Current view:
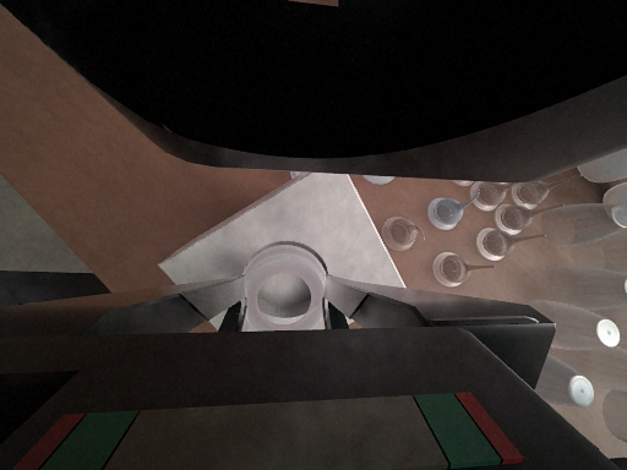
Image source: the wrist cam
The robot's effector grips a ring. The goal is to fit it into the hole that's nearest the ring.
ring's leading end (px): [285, 287]
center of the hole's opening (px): [286, 281]
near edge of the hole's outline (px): [289, 240]
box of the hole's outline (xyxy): [242, 240, 328, 317]
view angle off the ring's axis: 17 degrees
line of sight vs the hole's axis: 29 degrees
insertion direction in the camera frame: [-0.08, -0.30, 0.95]
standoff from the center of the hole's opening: 6.0 mm
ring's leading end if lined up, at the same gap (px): [285, 287]
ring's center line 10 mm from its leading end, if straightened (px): [284, 298]
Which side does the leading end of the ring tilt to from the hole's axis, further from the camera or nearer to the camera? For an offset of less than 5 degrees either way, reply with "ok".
further
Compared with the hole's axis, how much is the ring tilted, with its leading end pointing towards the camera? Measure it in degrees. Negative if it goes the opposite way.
-13
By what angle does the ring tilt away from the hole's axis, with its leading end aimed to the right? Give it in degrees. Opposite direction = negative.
0
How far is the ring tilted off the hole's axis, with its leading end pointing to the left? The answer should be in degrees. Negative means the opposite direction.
0
